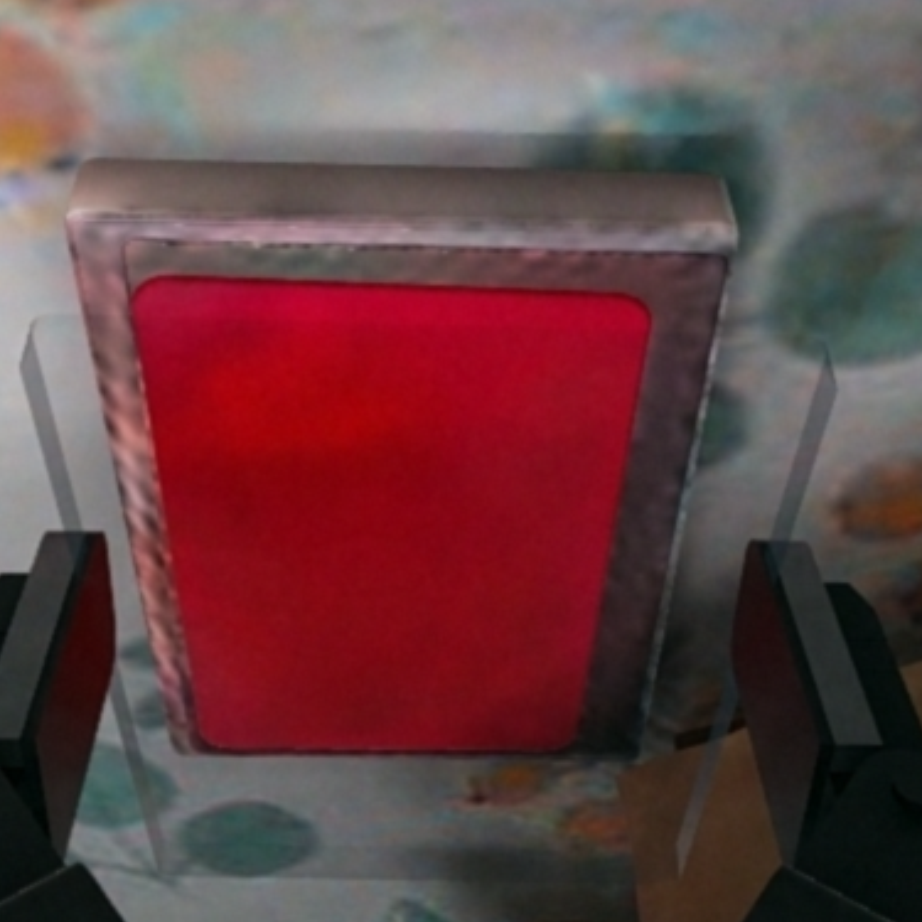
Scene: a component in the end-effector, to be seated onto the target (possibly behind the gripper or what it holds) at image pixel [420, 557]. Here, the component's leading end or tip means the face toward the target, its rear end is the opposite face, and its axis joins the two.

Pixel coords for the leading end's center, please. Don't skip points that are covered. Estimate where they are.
[433, 651]

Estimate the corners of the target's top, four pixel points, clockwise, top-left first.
[104, 243], [758, 258], [627, 762], [189, 761]

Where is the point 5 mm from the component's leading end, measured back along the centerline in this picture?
[433, 685]

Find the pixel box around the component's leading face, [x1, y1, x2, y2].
[26, 313, 866, 851]

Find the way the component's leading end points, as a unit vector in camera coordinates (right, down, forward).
[-0.01, -0.73, 0.68]

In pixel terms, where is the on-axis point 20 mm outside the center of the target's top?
[421, 672]

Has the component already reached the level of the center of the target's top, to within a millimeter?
No

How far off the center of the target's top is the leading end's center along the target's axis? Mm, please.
22 mm

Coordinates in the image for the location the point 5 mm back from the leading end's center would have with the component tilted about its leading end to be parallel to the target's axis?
[433, 684]

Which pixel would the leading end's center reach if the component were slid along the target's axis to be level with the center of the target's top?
[431, 520]

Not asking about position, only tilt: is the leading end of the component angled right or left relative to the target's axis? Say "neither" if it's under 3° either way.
neither

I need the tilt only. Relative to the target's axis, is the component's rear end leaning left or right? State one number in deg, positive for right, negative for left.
-1

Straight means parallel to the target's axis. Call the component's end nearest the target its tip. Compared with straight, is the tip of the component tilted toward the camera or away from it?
The tip is tilted 3° toward the camera.

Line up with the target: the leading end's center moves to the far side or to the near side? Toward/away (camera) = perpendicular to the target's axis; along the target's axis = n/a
Far side

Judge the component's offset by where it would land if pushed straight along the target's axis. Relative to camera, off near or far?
Near
